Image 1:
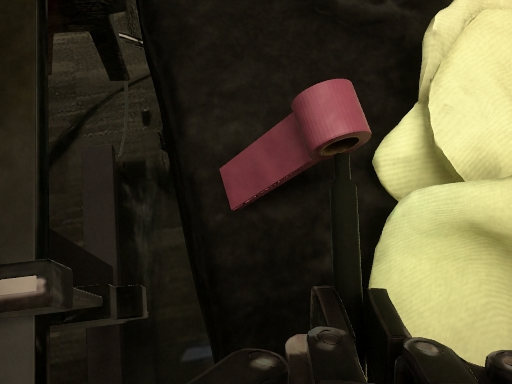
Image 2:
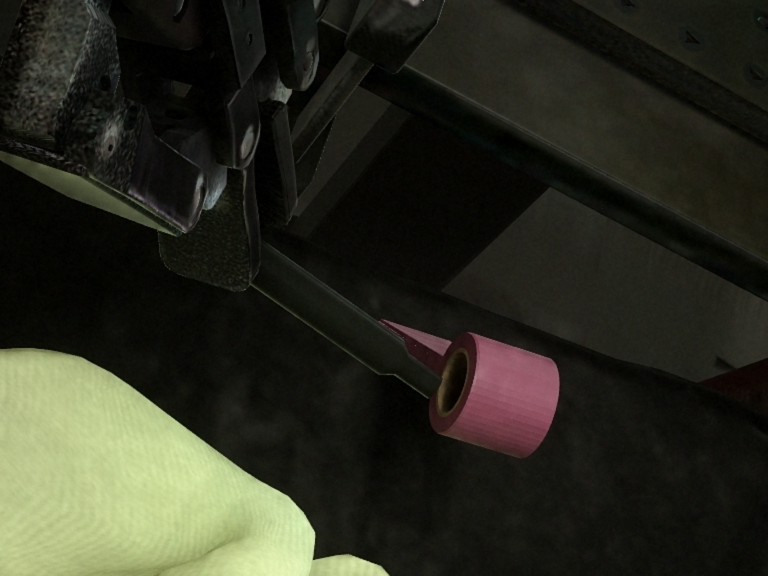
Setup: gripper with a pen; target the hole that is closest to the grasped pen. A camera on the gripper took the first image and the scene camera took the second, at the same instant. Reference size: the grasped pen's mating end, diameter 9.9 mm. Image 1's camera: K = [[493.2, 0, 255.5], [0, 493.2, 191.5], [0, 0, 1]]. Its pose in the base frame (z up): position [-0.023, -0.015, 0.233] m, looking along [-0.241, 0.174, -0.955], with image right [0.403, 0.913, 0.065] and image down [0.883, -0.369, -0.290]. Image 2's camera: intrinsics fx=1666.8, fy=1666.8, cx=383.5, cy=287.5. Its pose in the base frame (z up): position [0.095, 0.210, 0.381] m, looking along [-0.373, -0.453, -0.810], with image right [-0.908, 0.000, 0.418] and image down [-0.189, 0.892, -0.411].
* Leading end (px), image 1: x=341, y=155
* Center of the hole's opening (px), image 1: x=340, y=146
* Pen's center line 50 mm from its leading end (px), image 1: x=347, y=286
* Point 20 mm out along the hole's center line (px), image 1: x=358, y=195
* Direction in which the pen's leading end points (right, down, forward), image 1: [0.02, -0.94, 0.34]
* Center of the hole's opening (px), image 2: x=452, y=382
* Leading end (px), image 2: x=435, y=387
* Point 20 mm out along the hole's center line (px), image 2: x=375, y=358
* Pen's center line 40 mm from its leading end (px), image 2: x=298, y=291
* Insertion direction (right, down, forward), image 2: [0.90, 0.30, 0.31]
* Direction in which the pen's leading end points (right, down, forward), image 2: [0.80, 0.57, 0.19]
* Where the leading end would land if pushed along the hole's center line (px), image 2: x=444, y=390
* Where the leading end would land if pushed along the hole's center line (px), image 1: x=339, y=149
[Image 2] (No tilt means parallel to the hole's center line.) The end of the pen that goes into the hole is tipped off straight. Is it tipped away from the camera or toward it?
toward
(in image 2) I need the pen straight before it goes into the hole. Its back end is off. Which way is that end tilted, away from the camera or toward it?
Away from the camera.
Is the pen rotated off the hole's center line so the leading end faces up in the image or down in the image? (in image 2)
Down
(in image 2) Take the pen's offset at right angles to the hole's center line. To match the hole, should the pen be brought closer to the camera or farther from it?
Closer
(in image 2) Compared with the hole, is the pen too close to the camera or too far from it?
Too far
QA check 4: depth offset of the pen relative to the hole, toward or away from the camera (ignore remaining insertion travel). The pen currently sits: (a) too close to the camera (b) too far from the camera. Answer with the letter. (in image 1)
b
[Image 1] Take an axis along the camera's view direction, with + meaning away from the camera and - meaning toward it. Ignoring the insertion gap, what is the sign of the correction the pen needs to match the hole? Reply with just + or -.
-
